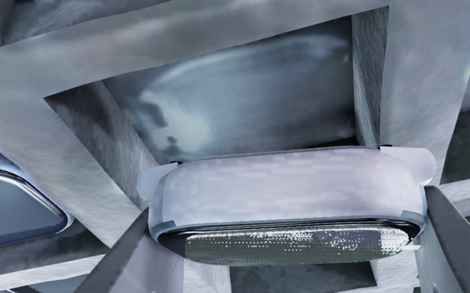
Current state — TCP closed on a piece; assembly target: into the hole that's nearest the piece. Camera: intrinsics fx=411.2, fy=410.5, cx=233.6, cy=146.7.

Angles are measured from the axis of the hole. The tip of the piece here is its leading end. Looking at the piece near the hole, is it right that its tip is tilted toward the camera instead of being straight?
Yes
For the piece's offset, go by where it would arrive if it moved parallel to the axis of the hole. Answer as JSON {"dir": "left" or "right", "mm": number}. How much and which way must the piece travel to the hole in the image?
{"dir": "left", "mm": 7}
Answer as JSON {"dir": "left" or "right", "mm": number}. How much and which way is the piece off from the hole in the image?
{"dir": "right", "mm": 7}
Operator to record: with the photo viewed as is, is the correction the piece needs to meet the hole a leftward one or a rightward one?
Leftward
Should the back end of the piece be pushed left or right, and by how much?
Right, 7°
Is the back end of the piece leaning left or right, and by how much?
Left, 7°
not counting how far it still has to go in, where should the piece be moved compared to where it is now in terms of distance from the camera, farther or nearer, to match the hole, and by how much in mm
farther, 3 mm
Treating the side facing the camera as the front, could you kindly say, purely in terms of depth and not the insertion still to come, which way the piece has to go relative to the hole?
Toward the back
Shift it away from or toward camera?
Away
